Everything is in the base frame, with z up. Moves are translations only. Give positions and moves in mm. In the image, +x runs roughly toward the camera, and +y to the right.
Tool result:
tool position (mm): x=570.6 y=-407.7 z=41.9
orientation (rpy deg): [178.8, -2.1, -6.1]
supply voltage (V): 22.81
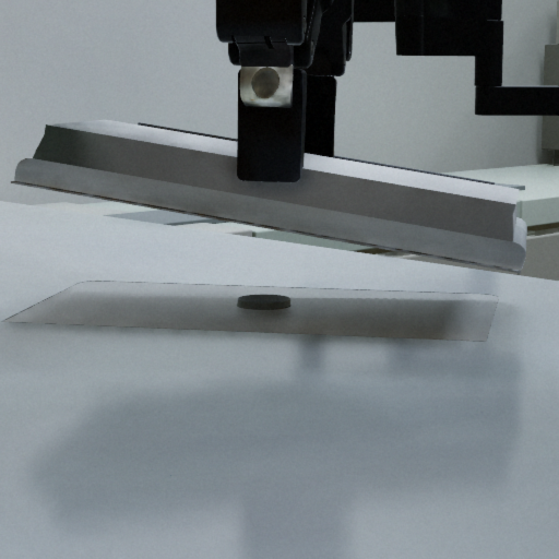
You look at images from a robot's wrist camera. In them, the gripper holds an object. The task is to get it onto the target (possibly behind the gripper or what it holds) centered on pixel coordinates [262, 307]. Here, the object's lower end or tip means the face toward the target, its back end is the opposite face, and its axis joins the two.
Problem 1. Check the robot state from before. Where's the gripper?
x=570.6 y=-407.7 z=41.9

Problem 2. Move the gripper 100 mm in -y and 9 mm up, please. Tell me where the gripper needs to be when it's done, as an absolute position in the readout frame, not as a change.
x=570.6 y=-507.7 z=50.9
